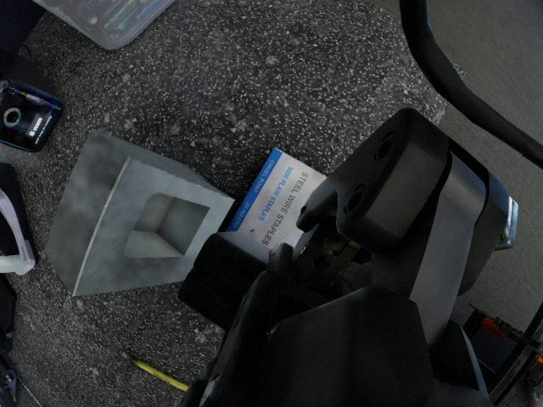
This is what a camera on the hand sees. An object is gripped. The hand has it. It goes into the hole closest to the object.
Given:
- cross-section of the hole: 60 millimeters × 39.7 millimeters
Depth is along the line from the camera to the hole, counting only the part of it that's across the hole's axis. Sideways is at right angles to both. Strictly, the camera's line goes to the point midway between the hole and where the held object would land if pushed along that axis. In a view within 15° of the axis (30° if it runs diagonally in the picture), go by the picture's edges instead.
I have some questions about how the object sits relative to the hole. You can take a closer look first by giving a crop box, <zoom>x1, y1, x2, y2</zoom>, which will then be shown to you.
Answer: <zoom>90, 140, 290, 340</zoom>
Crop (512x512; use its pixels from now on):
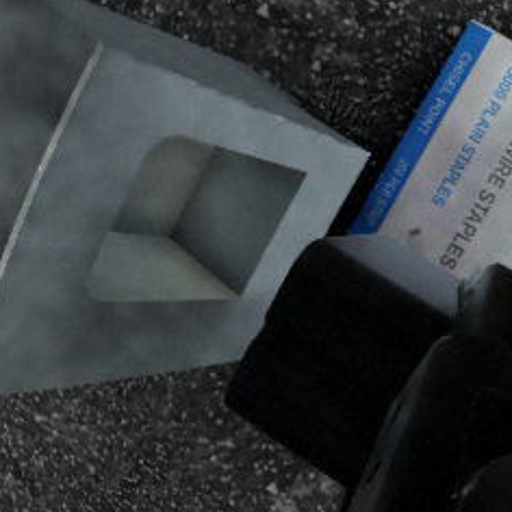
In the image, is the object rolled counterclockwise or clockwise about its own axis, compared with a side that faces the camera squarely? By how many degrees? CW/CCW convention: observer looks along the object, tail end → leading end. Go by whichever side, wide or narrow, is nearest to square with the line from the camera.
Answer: 16.5° counterclockwise
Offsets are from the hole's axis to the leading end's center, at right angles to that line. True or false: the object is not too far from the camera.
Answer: False
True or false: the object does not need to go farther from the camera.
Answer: True
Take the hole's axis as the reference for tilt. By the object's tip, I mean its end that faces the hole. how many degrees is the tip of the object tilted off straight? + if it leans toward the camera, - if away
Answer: +9.8°
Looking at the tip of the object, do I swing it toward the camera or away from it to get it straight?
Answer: Away
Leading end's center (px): [306, 308]
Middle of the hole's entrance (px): [204, 229]
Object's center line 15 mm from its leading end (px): [364, 345]
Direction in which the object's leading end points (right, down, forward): [-0.86, -0.50, 0.14]
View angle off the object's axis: 77.3°
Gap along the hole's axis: 0.029 m
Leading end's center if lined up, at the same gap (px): [297, 303]
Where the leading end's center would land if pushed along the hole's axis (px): [215, 236]
